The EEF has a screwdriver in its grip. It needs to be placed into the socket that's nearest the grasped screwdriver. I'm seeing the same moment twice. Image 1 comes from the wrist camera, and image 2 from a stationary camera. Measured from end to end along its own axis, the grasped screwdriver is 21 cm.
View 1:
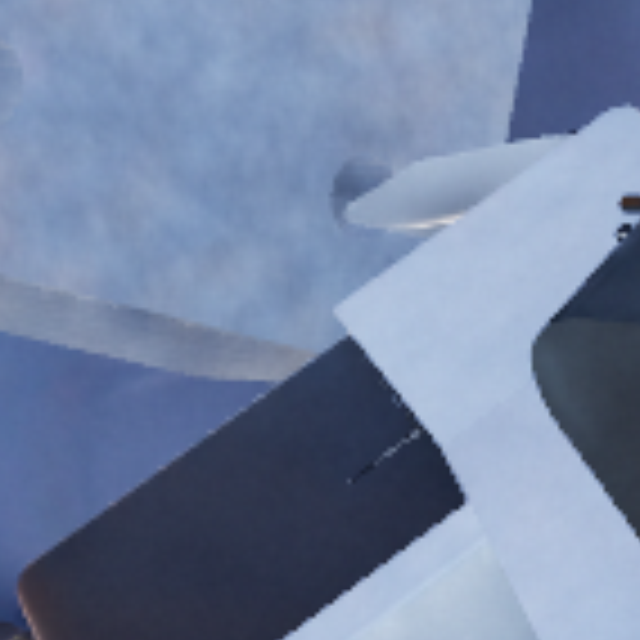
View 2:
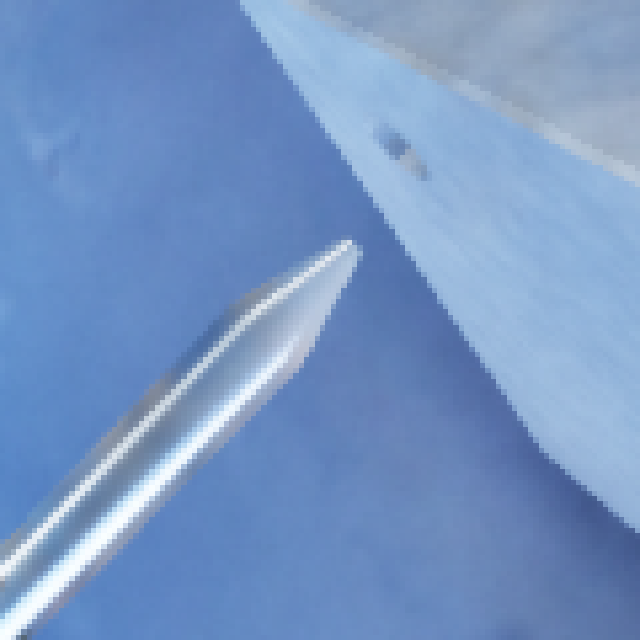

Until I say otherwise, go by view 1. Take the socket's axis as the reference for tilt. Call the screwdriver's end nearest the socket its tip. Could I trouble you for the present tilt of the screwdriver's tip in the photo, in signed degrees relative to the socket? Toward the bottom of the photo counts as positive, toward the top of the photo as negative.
+7°

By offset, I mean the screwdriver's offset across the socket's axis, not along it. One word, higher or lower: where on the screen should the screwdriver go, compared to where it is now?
higher

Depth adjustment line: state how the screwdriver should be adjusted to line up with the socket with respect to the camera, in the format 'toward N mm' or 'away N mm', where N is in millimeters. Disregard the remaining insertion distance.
away 8.0 mm
